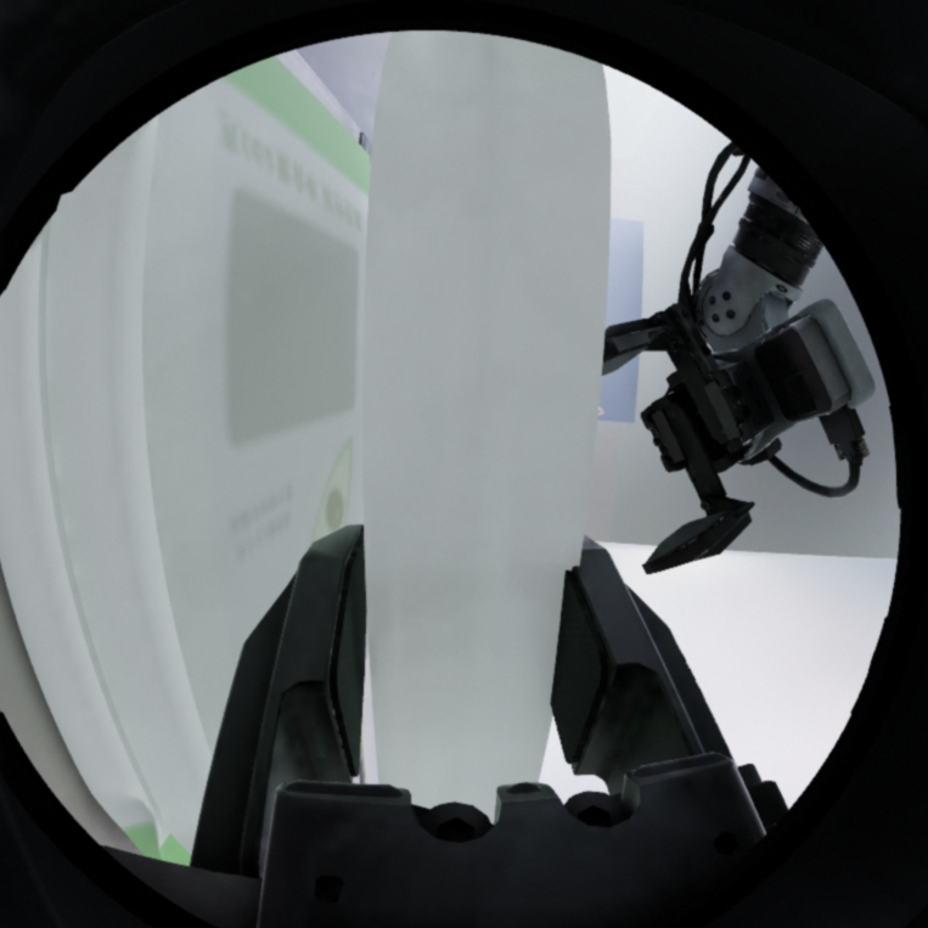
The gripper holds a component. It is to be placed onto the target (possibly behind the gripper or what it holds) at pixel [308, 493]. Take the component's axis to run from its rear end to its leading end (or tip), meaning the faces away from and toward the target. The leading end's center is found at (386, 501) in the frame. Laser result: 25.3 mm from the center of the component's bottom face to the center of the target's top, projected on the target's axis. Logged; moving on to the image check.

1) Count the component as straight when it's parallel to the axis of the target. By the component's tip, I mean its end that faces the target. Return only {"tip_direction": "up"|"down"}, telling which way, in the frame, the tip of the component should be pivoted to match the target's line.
{"tip_direction": "up"}

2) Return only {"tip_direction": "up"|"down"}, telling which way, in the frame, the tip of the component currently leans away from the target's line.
{"tip_direction": "down"}

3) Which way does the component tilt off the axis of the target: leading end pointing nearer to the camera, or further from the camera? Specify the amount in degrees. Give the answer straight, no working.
13° nearer

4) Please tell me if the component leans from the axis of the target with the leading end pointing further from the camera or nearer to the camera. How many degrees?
13° nearer

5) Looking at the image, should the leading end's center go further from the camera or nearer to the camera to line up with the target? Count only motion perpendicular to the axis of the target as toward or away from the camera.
further

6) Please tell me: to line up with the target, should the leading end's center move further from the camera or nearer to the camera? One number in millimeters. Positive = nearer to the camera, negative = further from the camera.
-2.7

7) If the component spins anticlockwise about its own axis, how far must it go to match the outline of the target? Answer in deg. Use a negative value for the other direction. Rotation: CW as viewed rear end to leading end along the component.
-2

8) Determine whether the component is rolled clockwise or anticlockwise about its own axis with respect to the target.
anticlockwise

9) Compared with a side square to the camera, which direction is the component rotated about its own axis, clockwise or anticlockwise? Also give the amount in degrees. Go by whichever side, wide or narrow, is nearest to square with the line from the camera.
19° anticlockwise
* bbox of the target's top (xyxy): [165, 95, 380, 865]
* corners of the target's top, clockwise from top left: (165, 95), (380, 235), (379, 638), (254, 865)
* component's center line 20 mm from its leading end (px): (457, 502)
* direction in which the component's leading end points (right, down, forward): [-1.00, -0.01, -0.09]
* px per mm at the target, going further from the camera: 1.4
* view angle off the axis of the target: 65°
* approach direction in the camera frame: [-0.99, -0.07, 0.13]
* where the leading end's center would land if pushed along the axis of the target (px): (304, 494)
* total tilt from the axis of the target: 13°
